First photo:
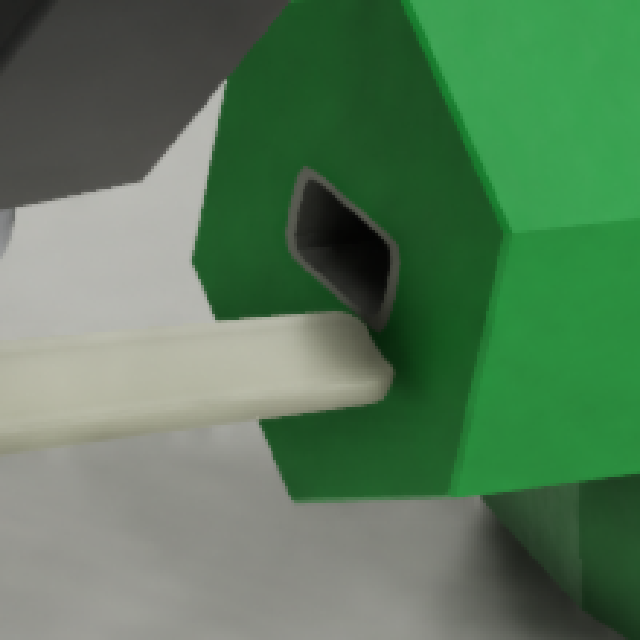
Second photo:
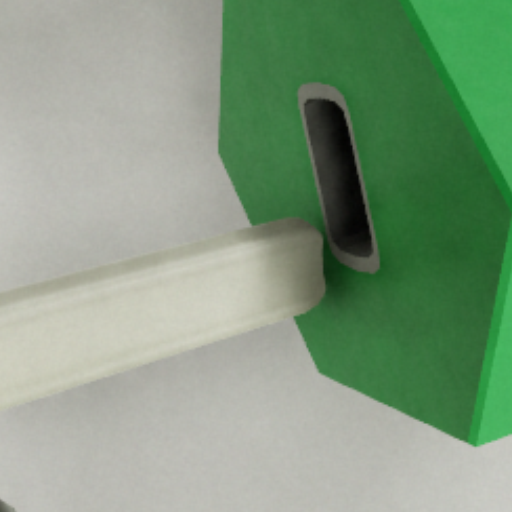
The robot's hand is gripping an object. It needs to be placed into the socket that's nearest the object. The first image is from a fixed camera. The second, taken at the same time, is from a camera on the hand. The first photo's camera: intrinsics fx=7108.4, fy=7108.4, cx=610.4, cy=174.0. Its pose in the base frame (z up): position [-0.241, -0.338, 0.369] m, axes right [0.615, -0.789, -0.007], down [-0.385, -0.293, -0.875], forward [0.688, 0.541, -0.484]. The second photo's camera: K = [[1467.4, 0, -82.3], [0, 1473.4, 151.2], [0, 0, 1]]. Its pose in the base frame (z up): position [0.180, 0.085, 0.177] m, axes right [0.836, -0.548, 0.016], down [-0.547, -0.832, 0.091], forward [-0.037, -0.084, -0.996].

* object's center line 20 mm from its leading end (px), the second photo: (141, 310)
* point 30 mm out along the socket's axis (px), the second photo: (56, 265)
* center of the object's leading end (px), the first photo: (375, 355)
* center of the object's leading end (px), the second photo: (318, 259)
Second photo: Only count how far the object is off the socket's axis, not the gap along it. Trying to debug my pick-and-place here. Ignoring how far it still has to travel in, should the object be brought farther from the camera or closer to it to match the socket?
Closer
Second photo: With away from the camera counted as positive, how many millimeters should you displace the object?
-9 mm
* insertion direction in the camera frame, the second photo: [0.94, -0.27, 0.20]
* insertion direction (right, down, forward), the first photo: [0.81, -0.09, 0.57]
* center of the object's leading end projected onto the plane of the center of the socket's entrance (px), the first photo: (380, 354)
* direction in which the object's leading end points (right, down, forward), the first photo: [0.83, -0.08, 0.55]
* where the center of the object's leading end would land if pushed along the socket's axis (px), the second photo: (323, 257)
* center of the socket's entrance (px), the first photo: (342, 247)
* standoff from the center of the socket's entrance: 1 mm
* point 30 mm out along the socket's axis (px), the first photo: (73, 277)
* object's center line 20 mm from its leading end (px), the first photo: (193, 375)
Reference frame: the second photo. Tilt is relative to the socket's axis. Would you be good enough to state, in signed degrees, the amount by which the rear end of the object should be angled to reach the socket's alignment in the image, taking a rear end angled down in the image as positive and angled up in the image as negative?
+2°
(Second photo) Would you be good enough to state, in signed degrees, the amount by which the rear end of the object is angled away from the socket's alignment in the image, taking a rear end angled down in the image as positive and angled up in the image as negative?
-2°
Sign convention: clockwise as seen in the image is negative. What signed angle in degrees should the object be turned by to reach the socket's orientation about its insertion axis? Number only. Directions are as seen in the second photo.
16
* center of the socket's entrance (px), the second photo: (337, 177)
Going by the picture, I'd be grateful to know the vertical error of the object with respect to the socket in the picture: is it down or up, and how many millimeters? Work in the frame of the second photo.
Down, 7 mm
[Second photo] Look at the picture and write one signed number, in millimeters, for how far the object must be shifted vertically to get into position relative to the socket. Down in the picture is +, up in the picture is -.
-7 mm
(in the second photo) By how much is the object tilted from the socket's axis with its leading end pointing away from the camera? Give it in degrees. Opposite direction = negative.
0
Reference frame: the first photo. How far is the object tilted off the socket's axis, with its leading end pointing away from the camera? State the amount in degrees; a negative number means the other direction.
-1
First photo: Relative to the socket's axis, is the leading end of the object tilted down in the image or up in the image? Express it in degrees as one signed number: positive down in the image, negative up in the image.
0
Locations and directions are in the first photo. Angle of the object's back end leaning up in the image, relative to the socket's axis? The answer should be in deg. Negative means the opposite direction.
0
